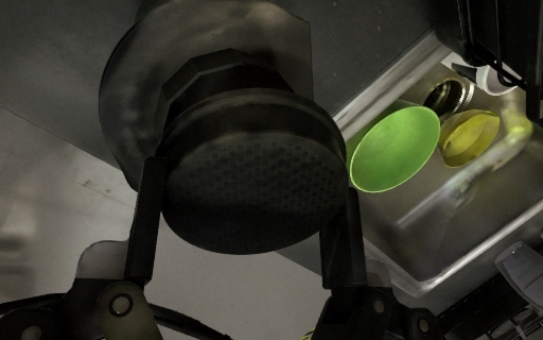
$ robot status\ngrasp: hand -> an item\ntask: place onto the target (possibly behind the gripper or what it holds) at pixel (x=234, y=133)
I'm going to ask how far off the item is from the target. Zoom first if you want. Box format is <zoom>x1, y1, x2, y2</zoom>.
<zoom>120, 40, 400, 320</zoom>
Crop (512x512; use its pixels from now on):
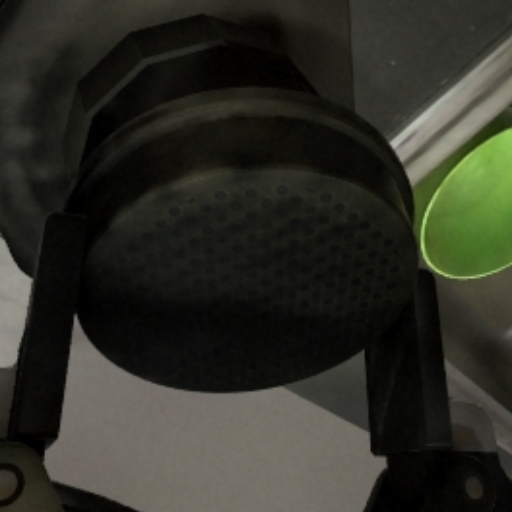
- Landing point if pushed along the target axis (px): [213, 183]
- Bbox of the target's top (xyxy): [69, 41, 330, 273]
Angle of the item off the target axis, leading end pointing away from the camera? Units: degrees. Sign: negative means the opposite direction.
-1
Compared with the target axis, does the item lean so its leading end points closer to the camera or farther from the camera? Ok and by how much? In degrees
1° closer
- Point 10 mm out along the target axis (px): [221, 194]
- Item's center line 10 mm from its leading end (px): [246, 270]
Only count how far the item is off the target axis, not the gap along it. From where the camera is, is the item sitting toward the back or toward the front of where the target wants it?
back
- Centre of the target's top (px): [209, 170]
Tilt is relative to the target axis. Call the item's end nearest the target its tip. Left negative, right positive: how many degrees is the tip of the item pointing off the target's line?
13°
